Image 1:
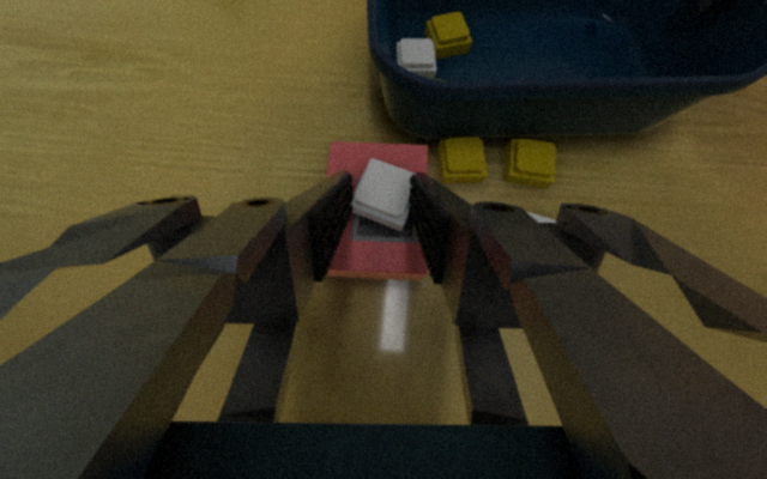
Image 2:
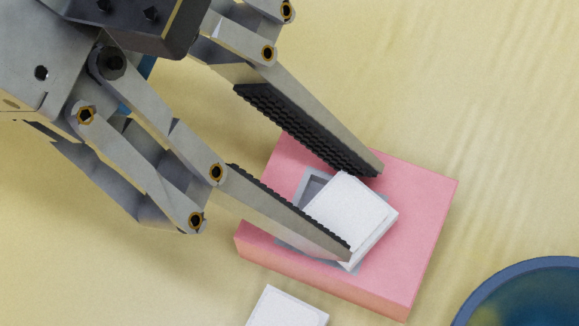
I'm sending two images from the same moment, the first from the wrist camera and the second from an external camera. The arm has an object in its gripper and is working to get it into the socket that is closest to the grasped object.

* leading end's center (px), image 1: (385, 198)
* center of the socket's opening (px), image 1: (386, 209)
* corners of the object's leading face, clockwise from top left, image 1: (371, 167), (420, 185), (401, 231), (350, 211)
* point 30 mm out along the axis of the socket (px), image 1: (387, 184)
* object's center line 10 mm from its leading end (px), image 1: (386, 190)
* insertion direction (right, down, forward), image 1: [0.01, 0.27, 0.96]
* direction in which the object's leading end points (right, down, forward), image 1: [0.00, 0.27, 0.96]
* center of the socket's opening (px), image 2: (331, 219)
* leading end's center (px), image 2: (346, 222)
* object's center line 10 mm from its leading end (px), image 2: (346, 215)
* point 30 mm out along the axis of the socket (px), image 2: (331, 197)
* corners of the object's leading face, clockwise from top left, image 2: (342, 173), (397, 219), (349, 272), (294, 224)
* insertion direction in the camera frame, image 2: [0.04, 0.36, 0.93]
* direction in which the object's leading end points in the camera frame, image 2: [0.04, 0.34, 0.94]
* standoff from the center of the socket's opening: 1.7 mm
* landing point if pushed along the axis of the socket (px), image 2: (346, 223)
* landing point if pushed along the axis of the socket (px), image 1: (385, 199)

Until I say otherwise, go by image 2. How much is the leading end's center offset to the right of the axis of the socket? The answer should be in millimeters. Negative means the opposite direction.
6.4

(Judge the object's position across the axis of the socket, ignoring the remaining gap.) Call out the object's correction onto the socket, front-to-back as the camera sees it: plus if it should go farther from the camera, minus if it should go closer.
+1.3 mm

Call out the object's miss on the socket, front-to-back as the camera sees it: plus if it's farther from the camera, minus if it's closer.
-1.3 mm

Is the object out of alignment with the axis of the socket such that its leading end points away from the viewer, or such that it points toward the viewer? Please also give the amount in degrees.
1° away

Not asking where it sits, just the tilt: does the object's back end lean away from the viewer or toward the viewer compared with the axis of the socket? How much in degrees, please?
1° toward

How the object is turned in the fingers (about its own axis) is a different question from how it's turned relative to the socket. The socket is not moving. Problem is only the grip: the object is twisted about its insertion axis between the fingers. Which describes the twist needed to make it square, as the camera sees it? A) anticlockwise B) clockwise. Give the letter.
A

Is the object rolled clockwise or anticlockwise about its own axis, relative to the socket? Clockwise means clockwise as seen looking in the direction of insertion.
clockwise

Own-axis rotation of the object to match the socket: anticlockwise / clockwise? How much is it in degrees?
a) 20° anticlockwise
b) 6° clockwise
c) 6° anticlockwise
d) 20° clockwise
a
